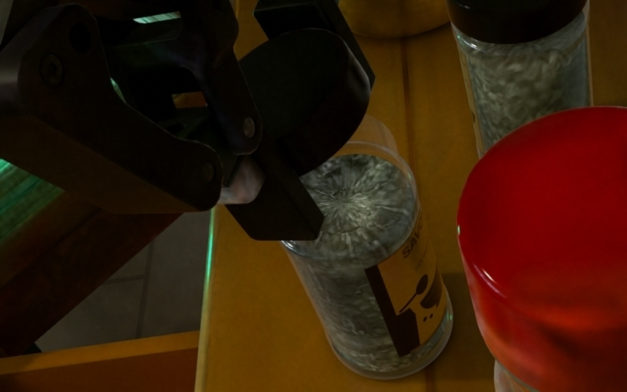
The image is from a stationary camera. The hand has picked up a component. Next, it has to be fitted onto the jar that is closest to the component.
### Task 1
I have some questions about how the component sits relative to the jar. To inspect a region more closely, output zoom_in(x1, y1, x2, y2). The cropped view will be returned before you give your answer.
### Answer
zoom_in(170, 0, 480, 310)
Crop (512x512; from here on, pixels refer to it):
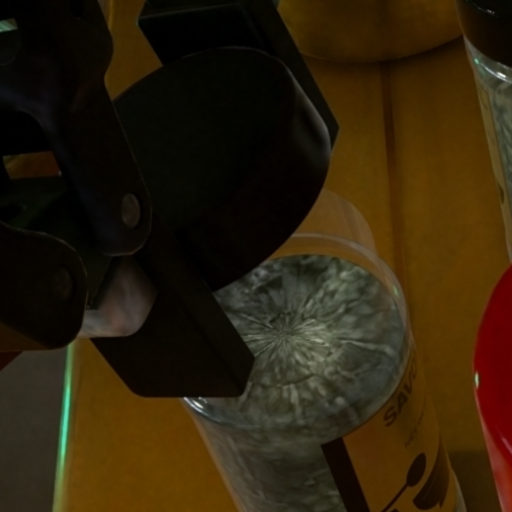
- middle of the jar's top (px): (280, 322)
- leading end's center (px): (208, 198)
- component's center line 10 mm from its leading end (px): (177, 157)
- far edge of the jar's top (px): (247, 239)
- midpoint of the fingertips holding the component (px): (247, 268)
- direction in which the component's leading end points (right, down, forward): [0.48, 0.60, 0.63]
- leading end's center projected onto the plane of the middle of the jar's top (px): (256, 317)

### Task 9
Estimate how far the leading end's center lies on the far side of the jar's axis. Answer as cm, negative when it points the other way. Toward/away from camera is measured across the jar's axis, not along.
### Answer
0.30

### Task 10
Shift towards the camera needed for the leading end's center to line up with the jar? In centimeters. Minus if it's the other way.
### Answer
0.30

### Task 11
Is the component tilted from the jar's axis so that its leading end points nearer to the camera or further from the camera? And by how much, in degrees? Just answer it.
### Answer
nearer, 7°

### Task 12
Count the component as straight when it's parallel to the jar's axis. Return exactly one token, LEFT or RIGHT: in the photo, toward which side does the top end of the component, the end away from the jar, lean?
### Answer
LEFT

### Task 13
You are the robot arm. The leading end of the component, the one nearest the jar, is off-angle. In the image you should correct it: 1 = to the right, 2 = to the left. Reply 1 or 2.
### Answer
2
